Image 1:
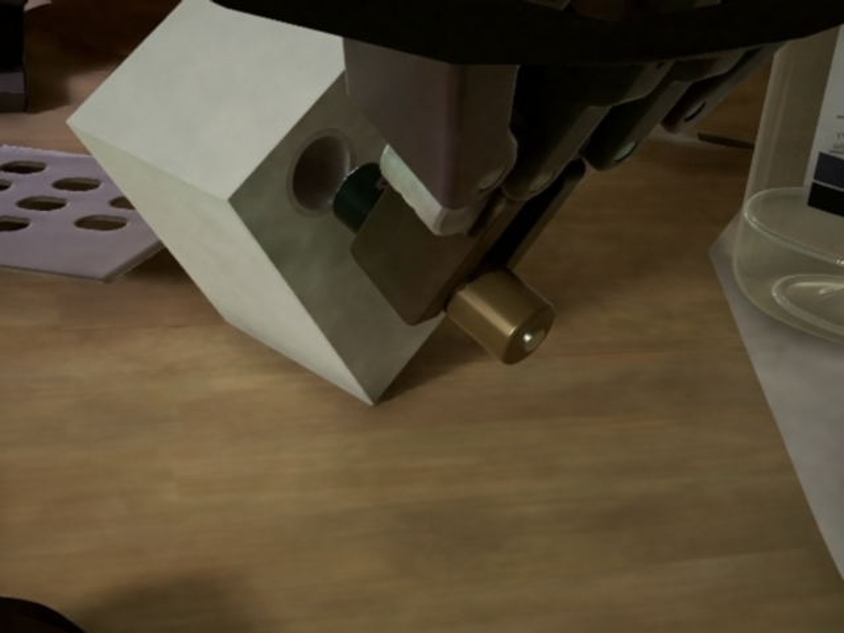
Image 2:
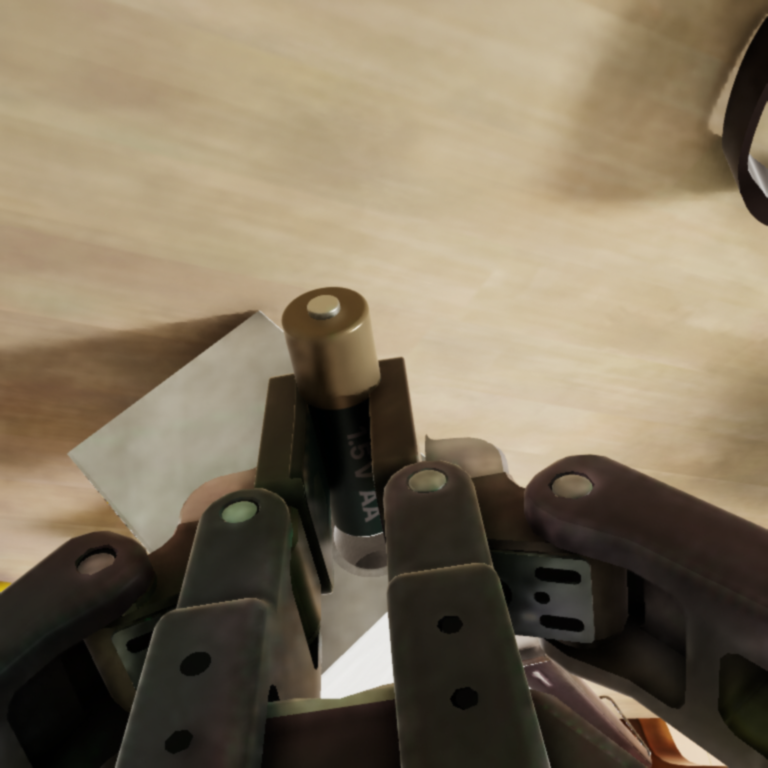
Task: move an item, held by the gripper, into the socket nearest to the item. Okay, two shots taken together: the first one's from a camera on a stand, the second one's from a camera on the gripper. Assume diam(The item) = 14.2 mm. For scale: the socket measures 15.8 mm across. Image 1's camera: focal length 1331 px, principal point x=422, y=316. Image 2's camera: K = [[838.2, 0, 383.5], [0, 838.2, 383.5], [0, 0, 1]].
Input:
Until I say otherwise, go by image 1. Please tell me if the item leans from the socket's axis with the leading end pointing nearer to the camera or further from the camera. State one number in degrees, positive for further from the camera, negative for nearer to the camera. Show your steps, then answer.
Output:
If it were straight, the item would be seen about 49° from end-on
It's seen about 59° from end-on
Its tail end leans 59 - 49 = 10° further from the camera, so its leading end points nearer to the camera
Answer: -10
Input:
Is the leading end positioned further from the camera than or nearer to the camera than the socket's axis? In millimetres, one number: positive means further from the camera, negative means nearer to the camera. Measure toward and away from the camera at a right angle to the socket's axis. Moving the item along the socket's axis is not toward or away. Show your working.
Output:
Image 1: leading end at x=355, y=188, socket at x=321, y=173
Image 2: leading end at x=366, y=512, socket at x=371, y=532
Let g be the gap along the axis, d the offset away from image 1's camera, and s the offset downward in image 1
s ≈ 0.1 mm
In image 1 it looks 7.4 mm out along the axis: 0.73 g + 0.68 d = 7.4
In image 2 it looks -0.2 mm across the axis (right is positive): -0.84 d + 0.54 s = -0.2
Solving: g = 9.9 mm, d = 0.3 mm
Answer: +0.3
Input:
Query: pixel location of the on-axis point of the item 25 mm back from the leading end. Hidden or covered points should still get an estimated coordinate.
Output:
x=441, y=261
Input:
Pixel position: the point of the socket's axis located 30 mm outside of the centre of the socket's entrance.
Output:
x=427, y=220
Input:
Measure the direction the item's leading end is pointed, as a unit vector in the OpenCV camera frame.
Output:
[-0.68, -0.60, 0.43]
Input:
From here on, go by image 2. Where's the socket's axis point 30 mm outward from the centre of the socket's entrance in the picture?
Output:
x=358, y=465
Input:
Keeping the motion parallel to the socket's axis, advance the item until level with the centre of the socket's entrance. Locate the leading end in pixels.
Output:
x=370, y=531
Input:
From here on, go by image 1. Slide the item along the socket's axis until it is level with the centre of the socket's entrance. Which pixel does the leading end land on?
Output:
x=322, y=174
